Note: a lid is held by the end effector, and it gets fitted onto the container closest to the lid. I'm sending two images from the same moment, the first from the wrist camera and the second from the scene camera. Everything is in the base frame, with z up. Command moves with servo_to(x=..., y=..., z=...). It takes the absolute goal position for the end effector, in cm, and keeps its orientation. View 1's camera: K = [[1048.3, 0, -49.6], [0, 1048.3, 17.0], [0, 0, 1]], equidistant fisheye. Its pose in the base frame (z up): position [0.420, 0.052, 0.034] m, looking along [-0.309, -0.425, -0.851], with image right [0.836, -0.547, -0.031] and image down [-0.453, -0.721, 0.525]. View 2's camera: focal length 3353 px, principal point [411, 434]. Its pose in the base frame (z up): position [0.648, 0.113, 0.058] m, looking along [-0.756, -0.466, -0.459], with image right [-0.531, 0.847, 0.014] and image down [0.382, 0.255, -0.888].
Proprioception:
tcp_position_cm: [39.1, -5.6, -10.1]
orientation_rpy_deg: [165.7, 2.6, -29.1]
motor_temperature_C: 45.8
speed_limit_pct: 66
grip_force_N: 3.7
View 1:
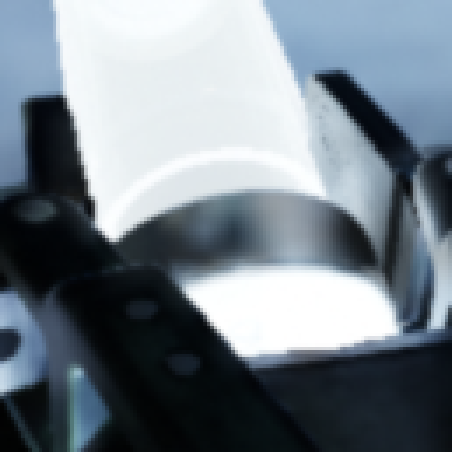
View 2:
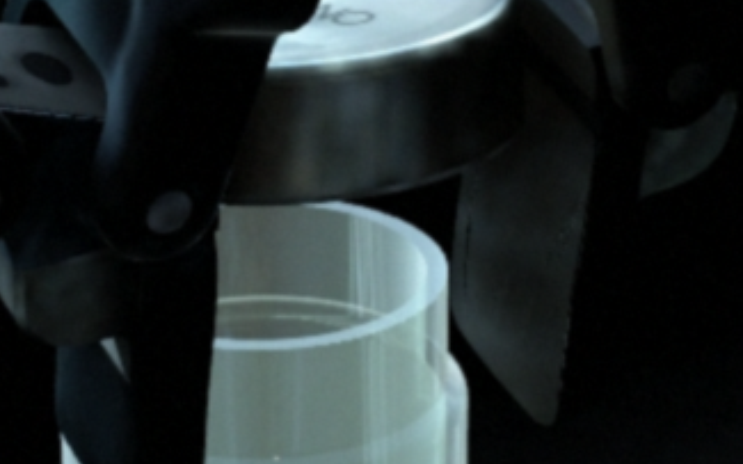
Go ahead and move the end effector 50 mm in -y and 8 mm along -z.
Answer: servo_to(x=39.1, y=-10.6, z=-10.9)
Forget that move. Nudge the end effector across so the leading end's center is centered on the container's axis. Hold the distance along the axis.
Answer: servo_to(x=39.0, y=-6.2, z=-10.1)
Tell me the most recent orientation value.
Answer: [165.7, 2.6, -29.1]
